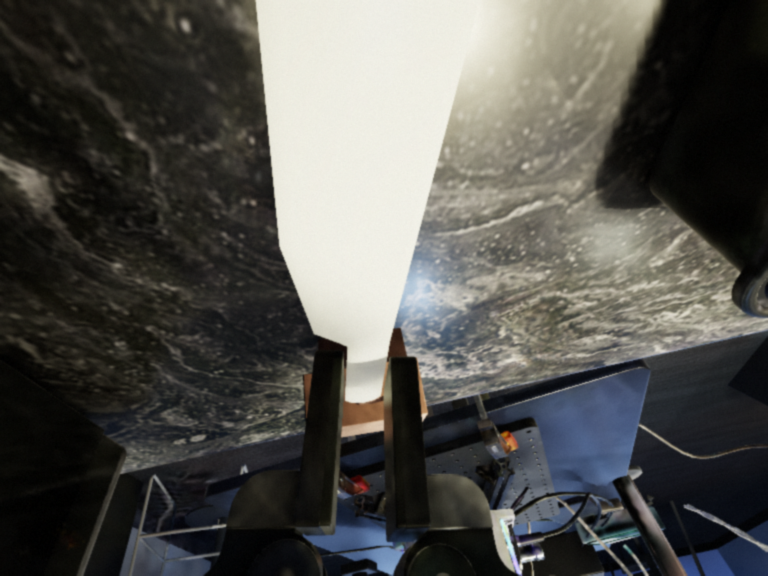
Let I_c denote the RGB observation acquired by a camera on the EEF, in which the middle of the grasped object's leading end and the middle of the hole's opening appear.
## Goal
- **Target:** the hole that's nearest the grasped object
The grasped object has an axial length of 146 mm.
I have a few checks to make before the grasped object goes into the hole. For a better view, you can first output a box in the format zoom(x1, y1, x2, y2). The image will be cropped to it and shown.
zoom(320, 360, 420, 460)
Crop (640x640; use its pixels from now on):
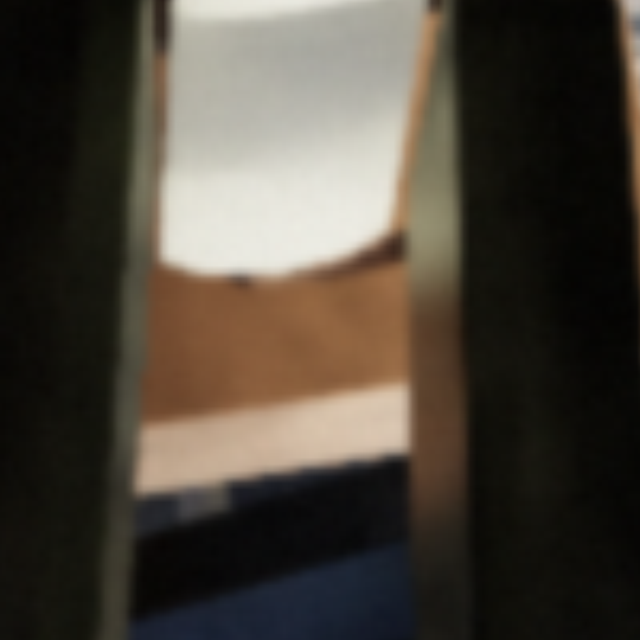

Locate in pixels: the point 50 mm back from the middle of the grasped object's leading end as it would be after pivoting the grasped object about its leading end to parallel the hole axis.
x=198, y=47

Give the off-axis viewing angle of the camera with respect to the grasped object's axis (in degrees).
10°

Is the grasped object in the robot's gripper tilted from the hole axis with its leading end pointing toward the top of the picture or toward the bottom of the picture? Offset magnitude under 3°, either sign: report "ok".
ok

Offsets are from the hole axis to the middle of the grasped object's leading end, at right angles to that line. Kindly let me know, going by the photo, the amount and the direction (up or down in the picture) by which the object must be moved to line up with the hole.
Up, 4.2 mm

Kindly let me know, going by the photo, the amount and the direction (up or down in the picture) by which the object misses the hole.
Down, 4.2 mm

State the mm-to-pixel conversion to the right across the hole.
14.6

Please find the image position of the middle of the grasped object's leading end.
x=277, y=260

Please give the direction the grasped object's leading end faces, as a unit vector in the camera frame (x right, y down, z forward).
[-0.04, 0.44, 0.90]

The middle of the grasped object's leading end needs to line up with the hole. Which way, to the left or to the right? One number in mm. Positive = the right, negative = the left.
+1.4

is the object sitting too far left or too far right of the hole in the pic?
too far left

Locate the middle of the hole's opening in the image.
x=323, y=261

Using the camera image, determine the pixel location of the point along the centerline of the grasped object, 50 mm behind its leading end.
x=271, y=44

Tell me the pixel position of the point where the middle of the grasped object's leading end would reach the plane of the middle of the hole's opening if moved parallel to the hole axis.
x=301, y=324

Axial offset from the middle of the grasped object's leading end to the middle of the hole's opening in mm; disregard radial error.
Hard to tell from nearly end-on: probably 20 to 38 mm. A side view would settle it.

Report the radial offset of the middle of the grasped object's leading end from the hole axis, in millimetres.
4.4 mm

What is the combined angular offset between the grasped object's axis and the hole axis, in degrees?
3°
